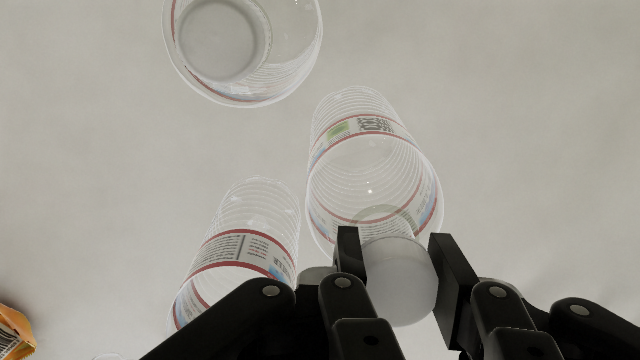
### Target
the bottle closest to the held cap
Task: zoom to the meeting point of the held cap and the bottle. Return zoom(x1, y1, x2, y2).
zoom(260, 130, 460, 330)
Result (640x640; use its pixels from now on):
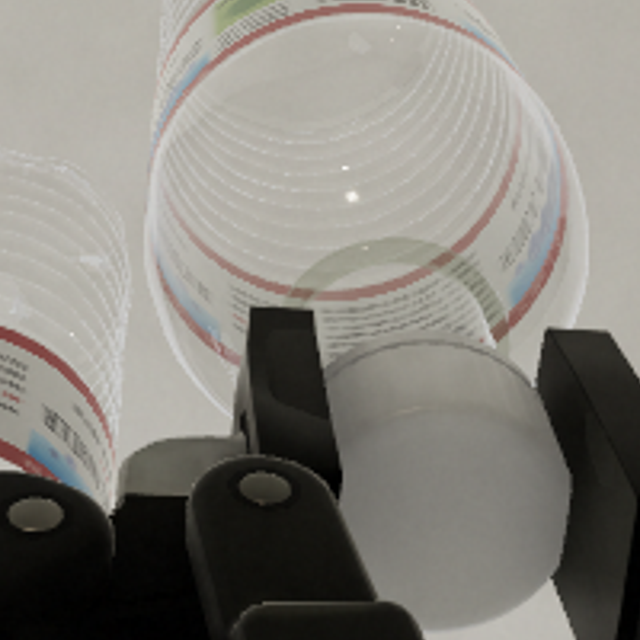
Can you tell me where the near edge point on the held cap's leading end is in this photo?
[387, 333]
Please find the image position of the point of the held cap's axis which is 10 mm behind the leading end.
[431, 498]
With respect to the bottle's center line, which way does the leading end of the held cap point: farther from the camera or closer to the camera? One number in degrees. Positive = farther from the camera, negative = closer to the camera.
1
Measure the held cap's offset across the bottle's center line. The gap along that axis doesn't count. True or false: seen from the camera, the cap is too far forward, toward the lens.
True
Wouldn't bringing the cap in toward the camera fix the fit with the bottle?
No
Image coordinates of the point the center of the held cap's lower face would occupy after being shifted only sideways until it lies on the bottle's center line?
[419, 461]
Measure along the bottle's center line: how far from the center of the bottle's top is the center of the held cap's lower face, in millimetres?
25.1 mm
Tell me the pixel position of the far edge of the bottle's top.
[417, 452]
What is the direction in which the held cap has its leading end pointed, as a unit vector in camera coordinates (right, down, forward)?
[-0.01, -0.34, 0.94]
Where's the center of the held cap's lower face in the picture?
[417, 447]
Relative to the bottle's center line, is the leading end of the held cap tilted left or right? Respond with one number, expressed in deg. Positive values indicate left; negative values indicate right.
0
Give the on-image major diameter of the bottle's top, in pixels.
242
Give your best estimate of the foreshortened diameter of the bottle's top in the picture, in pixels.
211
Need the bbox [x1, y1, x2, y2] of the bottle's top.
[270, 241, 509, 455]
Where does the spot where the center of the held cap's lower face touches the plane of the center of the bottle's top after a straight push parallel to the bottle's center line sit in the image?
[388, 338]
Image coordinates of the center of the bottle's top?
[390, 351]
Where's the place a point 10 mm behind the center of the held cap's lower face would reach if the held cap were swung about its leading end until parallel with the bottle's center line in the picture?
[431, 499]
